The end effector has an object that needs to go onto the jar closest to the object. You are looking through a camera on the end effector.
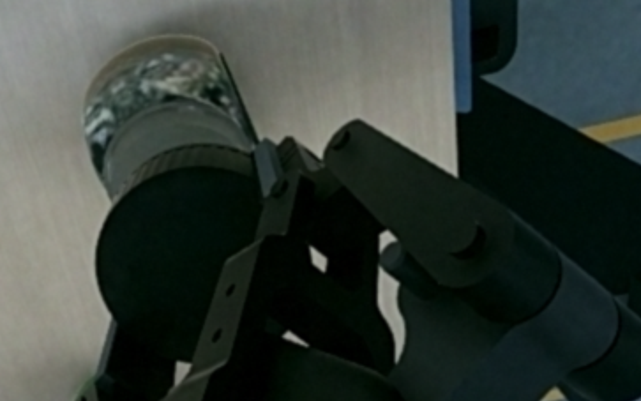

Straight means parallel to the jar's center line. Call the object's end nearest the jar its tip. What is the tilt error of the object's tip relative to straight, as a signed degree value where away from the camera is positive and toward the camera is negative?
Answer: +9.0°
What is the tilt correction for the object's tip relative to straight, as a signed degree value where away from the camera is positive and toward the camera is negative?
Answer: -9.0°
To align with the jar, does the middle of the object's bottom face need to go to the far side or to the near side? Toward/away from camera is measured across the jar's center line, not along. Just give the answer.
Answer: far side
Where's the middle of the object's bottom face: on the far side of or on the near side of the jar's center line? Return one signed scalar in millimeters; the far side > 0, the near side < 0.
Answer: -3
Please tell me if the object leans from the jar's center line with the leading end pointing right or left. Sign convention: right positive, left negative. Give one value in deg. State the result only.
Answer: 7.6
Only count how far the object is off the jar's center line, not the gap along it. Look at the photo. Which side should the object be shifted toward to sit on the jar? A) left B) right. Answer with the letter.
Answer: A
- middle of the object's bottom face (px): [205, 236]
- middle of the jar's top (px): [181, 189]
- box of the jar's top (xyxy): [110, 125, 251, 248]
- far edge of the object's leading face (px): [217, 323]
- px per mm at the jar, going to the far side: 2.3
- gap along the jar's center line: 35 mm
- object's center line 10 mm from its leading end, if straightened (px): [209, 256]
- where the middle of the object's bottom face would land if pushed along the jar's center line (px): [194, 179]
